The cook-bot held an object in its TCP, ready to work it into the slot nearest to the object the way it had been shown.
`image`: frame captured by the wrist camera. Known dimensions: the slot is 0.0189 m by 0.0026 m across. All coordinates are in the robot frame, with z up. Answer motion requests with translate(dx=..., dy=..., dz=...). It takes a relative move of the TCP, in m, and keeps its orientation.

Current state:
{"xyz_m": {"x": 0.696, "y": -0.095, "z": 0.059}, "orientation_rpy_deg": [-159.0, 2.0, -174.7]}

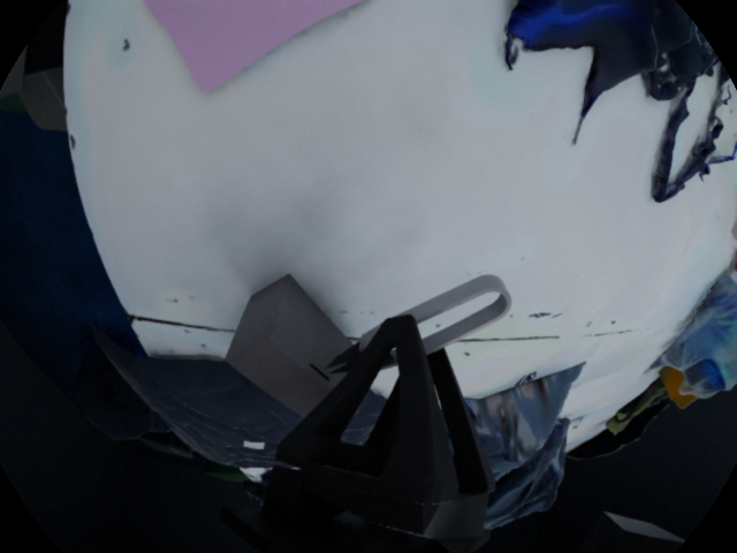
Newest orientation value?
[-159.0, 2.0, -174.7]
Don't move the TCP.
translate(dx=0.000, dy=0.000, dz=0.000)
